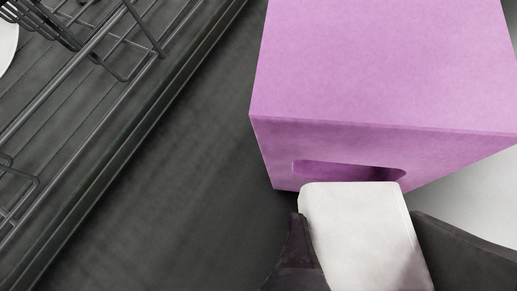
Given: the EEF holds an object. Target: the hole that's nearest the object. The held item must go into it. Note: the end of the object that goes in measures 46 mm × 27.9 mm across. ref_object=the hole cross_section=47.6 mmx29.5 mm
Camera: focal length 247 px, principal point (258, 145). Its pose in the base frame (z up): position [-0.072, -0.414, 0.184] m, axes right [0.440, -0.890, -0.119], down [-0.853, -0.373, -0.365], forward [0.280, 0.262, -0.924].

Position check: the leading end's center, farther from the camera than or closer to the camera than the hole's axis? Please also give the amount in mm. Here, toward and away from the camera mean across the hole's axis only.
Farther, 12.1 mm

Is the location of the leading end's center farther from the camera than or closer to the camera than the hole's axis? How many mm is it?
Farther, 12.1 mm
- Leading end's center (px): (344, 193)

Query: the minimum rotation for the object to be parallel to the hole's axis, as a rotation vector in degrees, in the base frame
[4, -11, -10]

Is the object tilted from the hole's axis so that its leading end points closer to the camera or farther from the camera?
Farther

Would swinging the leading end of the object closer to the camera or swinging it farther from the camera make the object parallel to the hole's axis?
Closer
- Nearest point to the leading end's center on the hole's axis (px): (343, 187)
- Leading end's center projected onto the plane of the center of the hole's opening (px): (345, 180)
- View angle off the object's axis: 68.9°
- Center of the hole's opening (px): (343, 173)
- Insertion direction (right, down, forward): [0.14, -0.93, 0.35]

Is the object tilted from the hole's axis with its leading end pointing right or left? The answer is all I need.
Left

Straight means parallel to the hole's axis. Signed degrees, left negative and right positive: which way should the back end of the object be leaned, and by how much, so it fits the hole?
-11.5°
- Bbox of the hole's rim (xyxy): [292, 159, 405, 184]

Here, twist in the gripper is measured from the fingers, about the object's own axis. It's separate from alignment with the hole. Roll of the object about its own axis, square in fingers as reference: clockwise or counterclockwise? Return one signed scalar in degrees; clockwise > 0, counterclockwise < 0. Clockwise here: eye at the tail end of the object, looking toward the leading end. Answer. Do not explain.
-0.2

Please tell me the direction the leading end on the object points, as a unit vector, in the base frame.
[0.87, 0.46, -0.20]

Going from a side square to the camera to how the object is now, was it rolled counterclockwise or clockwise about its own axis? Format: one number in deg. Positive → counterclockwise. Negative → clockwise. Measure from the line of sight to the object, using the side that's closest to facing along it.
-19.4
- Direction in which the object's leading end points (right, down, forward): [0.00, -0.84, 0.55]

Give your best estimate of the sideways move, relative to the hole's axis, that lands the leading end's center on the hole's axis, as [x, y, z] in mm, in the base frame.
[-1.0, 2.9, 11.8]

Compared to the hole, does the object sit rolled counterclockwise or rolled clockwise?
Clockwise

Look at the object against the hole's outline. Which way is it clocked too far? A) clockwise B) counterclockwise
A
